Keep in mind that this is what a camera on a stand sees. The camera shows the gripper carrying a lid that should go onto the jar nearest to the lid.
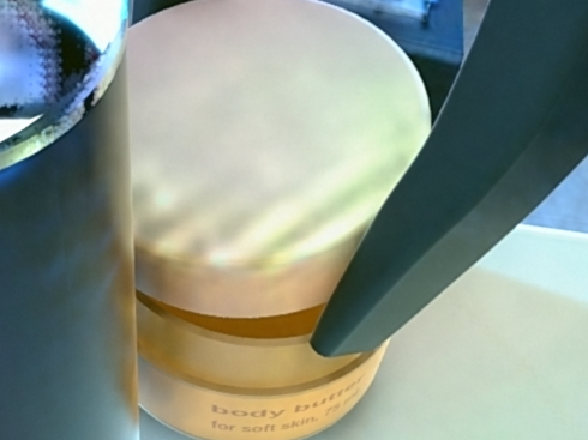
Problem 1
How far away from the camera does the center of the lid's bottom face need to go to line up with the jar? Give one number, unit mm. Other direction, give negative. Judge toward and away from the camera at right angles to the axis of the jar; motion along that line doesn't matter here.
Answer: -2.7
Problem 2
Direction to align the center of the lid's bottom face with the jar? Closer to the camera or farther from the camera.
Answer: Closer
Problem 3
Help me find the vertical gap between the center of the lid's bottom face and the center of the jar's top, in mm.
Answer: 11.7 mm
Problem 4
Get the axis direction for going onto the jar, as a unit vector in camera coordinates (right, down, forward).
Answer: [-0.21, 0.54, 0.81]
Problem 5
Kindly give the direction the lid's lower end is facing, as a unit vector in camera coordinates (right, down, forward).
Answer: [-0.02, 0.51, 0.86]
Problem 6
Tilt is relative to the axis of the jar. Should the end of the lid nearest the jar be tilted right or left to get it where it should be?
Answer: left
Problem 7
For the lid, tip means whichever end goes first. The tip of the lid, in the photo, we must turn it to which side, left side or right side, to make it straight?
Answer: left
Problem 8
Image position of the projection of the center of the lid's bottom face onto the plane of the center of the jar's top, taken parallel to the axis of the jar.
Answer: [253, 212]
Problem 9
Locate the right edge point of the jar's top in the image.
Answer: [408, 241]
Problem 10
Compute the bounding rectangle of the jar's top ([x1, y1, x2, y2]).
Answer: [97, 113, 407, 348]
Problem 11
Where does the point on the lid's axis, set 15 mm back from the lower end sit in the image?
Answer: [247, 123]
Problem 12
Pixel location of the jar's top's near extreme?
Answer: [245, 347]
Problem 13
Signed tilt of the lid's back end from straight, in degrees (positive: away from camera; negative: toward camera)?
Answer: -3°
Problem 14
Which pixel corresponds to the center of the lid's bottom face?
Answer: [256, 175]
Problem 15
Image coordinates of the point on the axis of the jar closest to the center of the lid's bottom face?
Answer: [261, 185]
